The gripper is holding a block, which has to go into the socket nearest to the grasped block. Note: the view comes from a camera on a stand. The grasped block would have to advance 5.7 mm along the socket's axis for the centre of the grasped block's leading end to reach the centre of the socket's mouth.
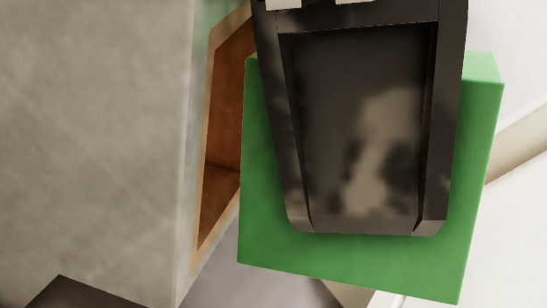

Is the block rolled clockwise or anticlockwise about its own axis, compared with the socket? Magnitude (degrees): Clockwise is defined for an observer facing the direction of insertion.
11° clockwise
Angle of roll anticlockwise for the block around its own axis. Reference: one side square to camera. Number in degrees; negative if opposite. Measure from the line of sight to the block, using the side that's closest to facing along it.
20
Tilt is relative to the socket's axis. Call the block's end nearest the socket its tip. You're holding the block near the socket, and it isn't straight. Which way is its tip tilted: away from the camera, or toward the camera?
away
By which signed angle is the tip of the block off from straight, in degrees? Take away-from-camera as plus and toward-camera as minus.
+2°
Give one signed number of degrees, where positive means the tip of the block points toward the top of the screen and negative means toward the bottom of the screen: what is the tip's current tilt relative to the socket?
-8
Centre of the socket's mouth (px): (234, 125)
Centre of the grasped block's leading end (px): (260, 145)
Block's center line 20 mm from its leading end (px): (366, 159)
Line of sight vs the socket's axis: 75°
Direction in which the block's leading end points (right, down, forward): [-0.95, -0.15, 0.29]
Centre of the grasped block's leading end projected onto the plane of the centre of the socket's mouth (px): (231, 137)
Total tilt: 8°
